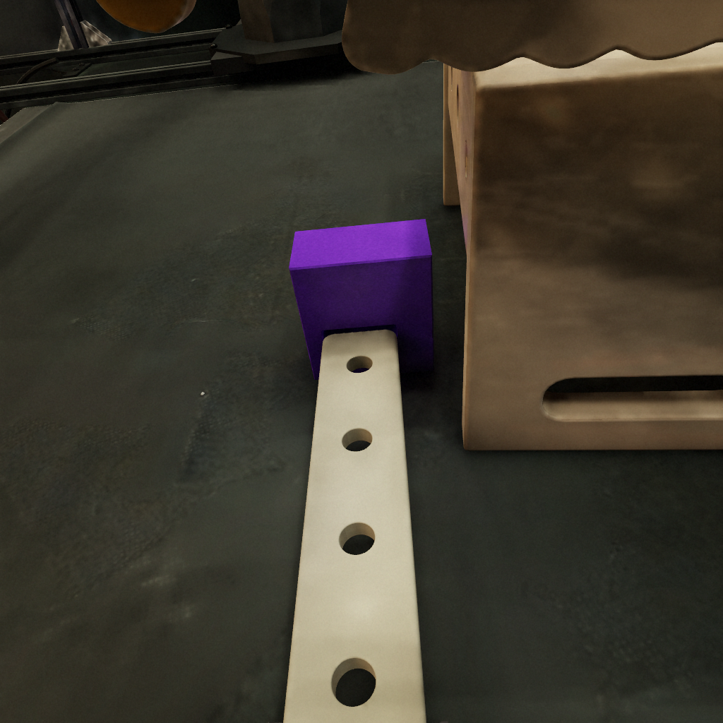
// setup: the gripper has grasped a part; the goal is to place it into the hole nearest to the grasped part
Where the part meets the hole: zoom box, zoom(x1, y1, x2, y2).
zoom(210, 230, 560, 580)
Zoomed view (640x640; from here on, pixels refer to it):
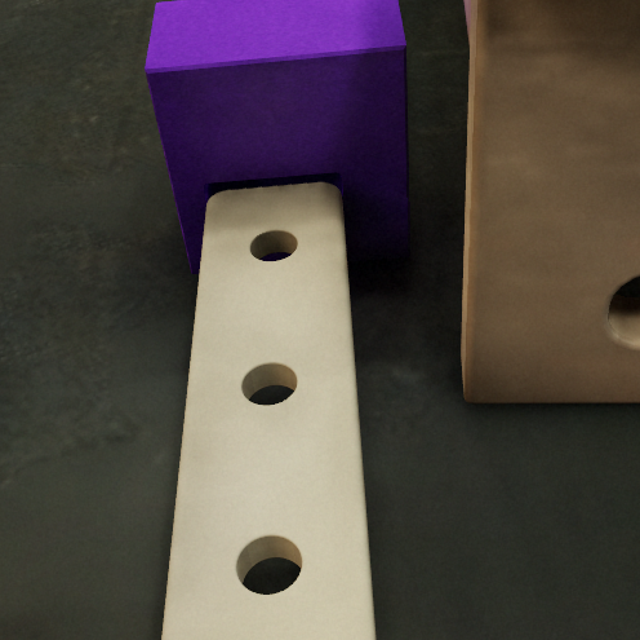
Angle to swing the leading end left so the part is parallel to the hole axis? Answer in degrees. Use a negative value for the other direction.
1
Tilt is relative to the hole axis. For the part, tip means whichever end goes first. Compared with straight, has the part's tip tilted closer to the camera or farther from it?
Farther from the camera.
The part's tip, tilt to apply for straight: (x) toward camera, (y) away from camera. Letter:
x
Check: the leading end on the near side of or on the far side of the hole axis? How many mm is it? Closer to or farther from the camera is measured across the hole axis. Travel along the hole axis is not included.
0 mm
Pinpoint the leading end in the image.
[273, 194]
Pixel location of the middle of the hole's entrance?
[273, 190]
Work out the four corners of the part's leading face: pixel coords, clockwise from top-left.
[212, 188], [331, 177], [334, 200], [217, 211]
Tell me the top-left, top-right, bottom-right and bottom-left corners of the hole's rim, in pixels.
[202, 183], [341, 171], [343, 198], [207, 209]
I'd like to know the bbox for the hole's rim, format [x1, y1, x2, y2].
[202, 171, 343, 209]
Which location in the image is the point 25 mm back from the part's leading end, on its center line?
[272, 268]
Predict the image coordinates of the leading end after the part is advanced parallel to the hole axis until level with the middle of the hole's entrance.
[273, 191]
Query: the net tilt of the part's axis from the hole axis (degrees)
3
